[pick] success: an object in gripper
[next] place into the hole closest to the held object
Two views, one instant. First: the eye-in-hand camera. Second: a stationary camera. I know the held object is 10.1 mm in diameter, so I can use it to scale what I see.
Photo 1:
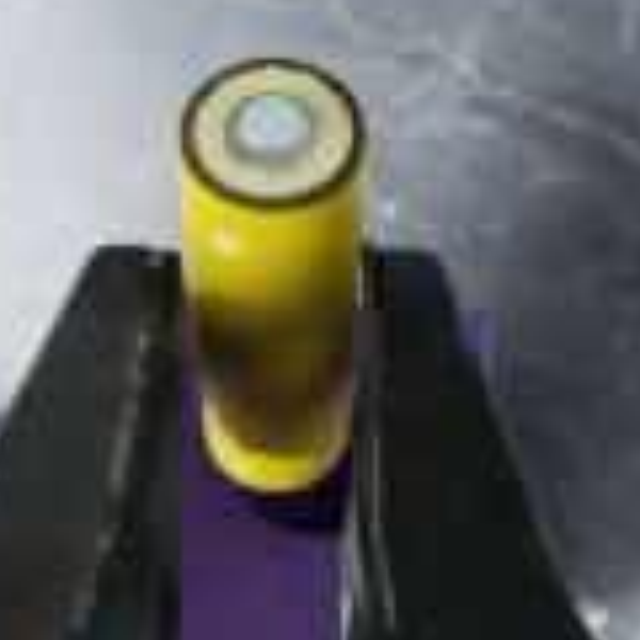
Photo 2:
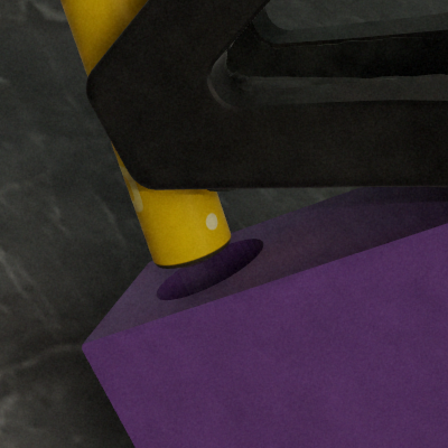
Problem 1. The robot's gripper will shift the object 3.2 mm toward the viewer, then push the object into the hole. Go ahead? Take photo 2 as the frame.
Not yet. That move goes the wrong way. Swing the object's back end 8 degrees to the left and 3 degrees away from the viewer, pivoting on its leading end. Shift the object 3.2 mm away from the viewer. Then guide it straight in.
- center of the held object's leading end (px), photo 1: [277, 435]
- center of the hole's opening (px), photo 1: [323, 450]
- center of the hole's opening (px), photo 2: [209, 269]
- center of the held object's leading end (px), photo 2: [195, 257]
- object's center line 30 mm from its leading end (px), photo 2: [115, 26]
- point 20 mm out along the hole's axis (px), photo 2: [137, 128]
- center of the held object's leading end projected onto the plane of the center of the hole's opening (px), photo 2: [206, 278]
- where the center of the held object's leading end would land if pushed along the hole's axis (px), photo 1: [278, 455]

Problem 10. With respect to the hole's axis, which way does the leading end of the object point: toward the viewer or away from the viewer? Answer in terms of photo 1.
away

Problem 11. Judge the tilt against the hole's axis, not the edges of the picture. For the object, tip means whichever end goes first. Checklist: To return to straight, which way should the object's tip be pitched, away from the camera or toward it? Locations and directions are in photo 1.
The tip should be pitched 8° toward the camera.

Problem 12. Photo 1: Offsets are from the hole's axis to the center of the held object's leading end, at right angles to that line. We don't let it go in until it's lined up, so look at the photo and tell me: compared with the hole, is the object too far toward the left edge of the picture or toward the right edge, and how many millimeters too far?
Toward the left edge, 3.3 mm

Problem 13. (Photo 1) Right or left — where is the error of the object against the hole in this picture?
Left
